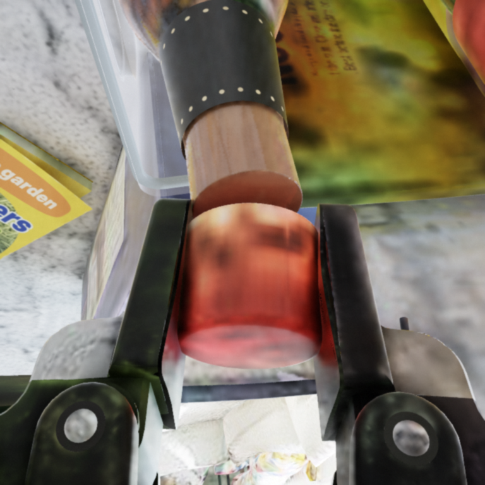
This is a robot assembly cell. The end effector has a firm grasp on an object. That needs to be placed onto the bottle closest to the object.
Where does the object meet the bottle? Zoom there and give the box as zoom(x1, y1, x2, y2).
zoom(130, 140, 410, 420)
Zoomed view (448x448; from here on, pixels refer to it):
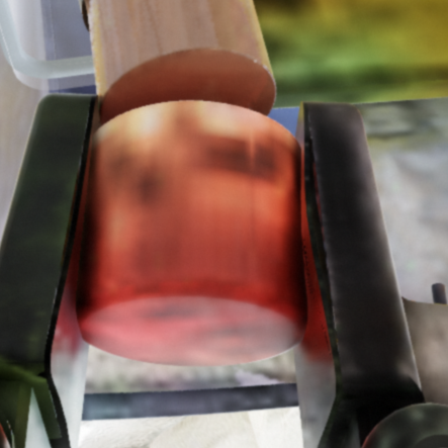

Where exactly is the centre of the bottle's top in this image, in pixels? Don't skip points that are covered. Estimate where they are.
(189, 109)

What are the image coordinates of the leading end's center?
(193, 163)

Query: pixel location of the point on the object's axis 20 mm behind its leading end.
(189, 327)

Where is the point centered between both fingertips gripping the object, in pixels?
(194, 146)

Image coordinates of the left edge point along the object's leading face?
(86, 167)

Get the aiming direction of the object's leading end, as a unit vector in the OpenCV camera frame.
[0.03, -0.86, 0.51]

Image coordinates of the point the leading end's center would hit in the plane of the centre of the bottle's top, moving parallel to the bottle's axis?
(186, 125)

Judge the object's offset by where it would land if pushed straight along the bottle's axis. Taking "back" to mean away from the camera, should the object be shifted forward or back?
forward

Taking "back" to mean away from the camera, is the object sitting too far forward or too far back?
too far back

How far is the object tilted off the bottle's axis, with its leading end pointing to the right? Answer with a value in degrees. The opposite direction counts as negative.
10

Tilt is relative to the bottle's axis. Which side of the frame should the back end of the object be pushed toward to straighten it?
Right

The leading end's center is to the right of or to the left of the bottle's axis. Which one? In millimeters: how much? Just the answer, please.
left, 0.7 mm

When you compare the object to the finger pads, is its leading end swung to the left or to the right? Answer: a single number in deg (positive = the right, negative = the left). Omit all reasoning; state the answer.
0

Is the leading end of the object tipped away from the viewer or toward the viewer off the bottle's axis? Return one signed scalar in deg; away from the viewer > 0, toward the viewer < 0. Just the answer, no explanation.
0
